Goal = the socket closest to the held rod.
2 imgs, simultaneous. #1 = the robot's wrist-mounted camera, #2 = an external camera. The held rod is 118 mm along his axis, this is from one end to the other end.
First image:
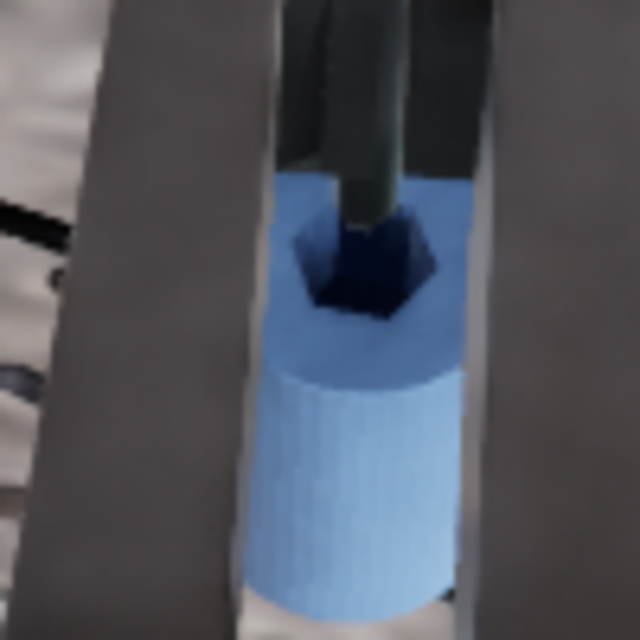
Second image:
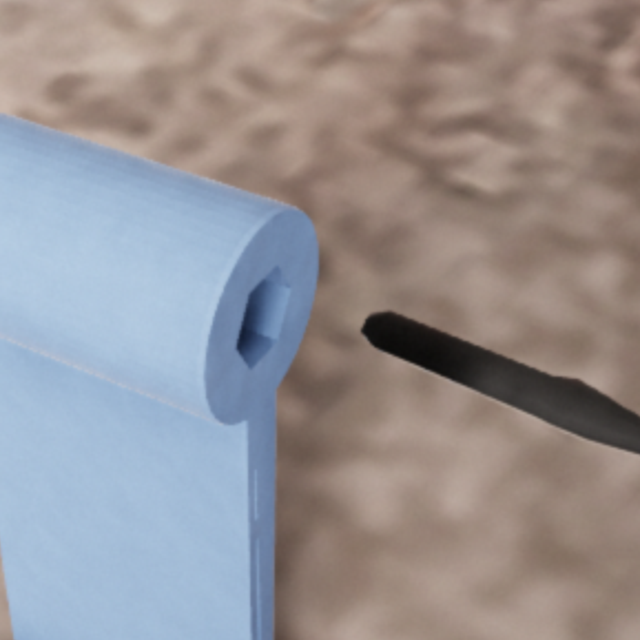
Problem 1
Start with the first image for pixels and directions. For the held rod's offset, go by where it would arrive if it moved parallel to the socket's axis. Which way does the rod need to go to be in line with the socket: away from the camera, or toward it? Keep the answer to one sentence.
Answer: It needs to go away from the camera.
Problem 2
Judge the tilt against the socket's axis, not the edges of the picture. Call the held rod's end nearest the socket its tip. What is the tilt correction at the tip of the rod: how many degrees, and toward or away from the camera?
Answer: 5.0° away from the camera
